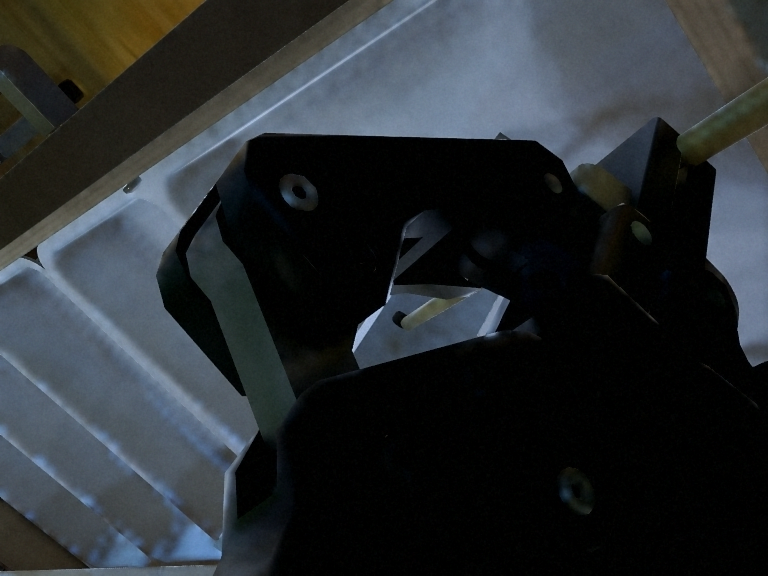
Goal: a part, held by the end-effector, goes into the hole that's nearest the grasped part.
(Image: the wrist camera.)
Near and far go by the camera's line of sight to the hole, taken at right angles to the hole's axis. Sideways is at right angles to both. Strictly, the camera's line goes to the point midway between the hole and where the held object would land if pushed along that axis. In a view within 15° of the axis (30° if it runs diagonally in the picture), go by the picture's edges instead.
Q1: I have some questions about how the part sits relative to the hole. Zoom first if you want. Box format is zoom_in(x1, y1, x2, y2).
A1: zoom_in(340, 270, 460, 390)
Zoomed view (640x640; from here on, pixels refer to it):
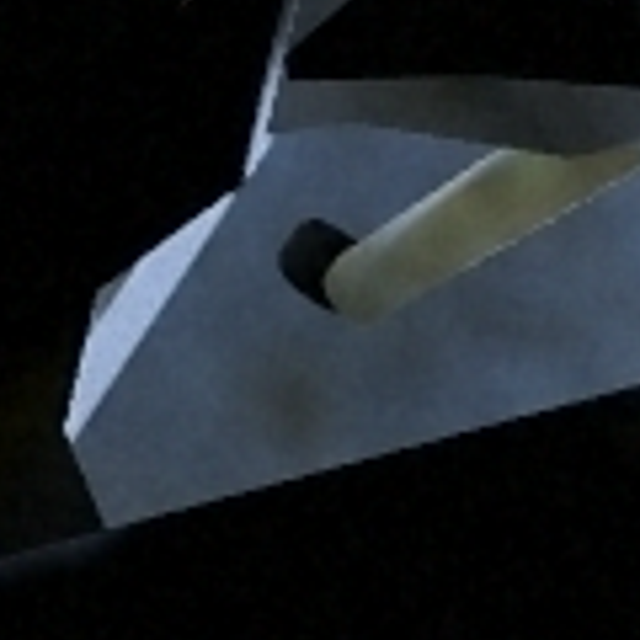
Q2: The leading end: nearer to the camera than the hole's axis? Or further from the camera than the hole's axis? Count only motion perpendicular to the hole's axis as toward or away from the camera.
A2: nearer
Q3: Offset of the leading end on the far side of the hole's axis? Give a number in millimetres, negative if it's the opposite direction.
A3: -3.3
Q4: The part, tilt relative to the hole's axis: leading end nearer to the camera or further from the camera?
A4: further
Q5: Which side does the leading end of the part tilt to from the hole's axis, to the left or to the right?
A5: left
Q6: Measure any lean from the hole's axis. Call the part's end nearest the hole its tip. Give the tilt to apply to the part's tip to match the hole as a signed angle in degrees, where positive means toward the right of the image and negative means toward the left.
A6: +10°
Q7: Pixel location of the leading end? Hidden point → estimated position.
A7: (358,287)
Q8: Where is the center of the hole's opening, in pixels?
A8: (327,265)
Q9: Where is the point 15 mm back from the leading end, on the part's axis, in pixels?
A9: (488,207)
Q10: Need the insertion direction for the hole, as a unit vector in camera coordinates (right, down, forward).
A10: [-0.39, 0.50, 0.77]
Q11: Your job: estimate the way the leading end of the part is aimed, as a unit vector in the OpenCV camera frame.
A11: [-0.46, 0.33, 0.83]
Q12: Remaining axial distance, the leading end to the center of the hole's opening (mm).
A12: 4.5 mm
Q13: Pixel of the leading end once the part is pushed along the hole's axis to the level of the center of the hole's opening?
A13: (326,324)
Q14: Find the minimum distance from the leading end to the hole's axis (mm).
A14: 4.0 mm
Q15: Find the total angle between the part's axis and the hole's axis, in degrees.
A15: 11 deg
